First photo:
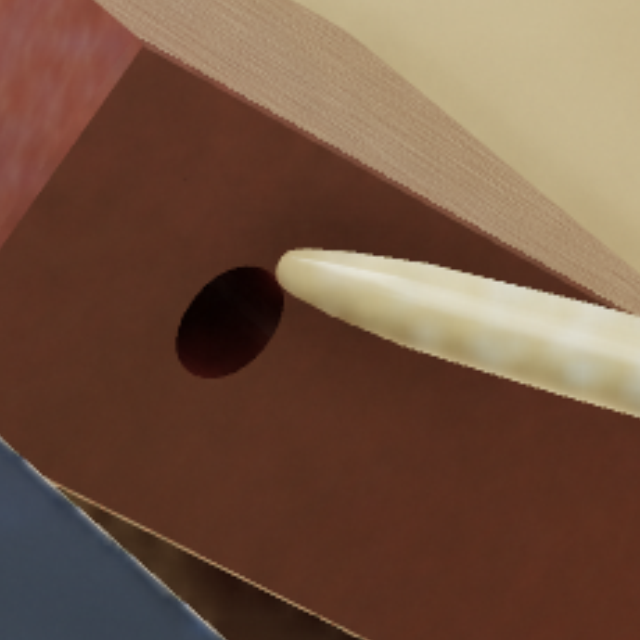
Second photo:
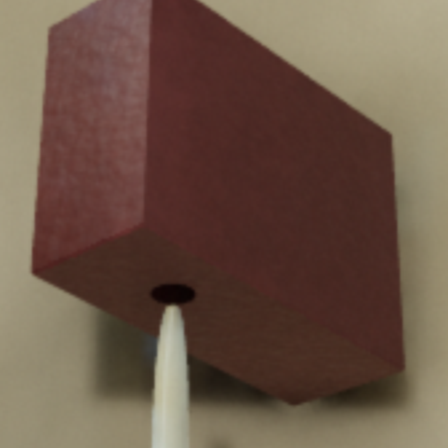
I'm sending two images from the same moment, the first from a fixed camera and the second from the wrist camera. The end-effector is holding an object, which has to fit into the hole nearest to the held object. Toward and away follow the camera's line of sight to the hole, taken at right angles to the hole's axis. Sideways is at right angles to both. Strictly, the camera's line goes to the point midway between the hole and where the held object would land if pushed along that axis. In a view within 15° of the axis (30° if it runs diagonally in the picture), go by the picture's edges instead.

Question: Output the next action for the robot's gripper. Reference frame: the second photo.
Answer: Swing the object's rear end 23° away from the viewer, pivoting on its leading end. Move the object 9 mm away from the viewer. Then guide it straight in.
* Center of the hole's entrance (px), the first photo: (230, 322)
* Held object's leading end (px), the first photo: (288, 269)
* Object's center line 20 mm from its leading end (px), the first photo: (461, 318)
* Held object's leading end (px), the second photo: (172, 308)
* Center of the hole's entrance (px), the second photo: (173, 294)
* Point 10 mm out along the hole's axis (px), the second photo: (171, 346)
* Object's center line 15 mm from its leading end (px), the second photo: (171, 369)
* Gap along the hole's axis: 7 mm
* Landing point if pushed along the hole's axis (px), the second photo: (173, 271)
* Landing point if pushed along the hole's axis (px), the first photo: (223, 212)
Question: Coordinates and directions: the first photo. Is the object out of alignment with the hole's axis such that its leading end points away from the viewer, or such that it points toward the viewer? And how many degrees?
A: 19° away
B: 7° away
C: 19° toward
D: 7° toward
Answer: A
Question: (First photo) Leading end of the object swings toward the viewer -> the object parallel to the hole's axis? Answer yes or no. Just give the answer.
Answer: Yes
